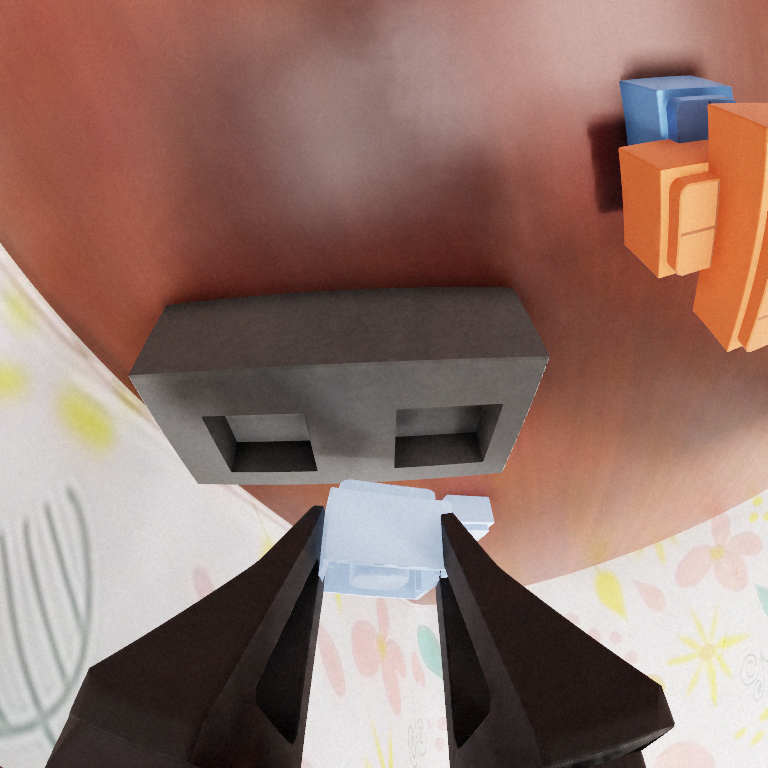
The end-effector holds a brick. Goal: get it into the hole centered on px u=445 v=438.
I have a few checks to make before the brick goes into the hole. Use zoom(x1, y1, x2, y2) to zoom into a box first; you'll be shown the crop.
zoom(190, 290, 620, 720)
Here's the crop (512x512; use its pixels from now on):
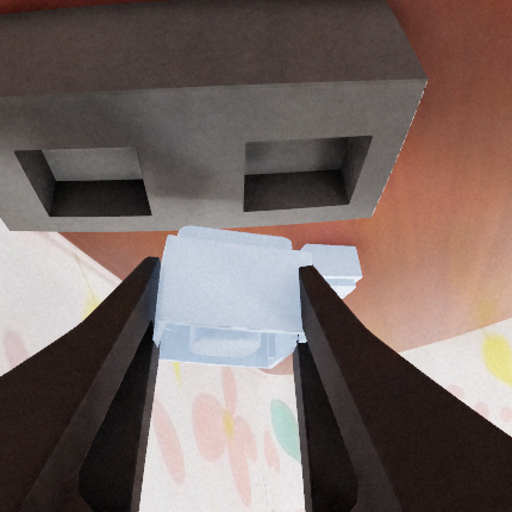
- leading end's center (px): (226,256)
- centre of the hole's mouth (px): (303,177)
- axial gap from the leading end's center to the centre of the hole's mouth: 25.0 mm
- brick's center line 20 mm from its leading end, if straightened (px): (231,333)
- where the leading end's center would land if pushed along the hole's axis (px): (221,175)
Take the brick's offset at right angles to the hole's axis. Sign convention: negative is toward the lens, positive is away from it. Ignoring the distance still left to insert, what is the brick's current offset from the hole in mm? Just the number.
-6.2
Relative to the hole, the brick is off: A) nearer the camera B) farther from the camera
A
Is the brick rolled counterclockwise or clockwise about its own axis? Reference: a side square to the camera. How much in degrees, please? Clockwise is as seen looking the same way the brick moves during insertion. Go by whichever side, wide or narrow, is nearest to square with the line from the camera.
clockwise, 12°
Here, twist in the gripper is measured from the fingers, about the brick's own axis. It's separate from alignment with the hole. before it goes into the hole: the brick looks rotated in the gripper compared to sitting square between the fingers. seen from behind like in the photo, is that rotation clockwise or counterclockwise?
clockwise
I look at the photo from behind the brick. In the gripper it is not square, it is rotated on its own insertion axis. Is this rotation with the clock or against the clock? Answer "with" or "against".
with
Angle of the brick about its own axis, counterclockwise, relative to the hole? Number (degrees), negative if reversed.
-13
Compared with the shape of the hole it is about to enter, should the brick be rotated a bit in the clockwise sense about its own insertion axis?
No
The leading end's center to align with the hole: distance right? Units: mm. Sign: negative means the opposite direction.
22.8
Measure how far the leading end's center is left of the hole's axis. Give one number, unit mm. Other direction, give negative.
22.8
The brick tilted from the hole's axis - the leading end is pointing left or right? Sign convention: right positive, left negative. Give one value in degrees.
4
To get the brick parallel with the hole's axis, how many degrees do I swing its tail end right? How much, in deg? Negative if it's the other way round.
4
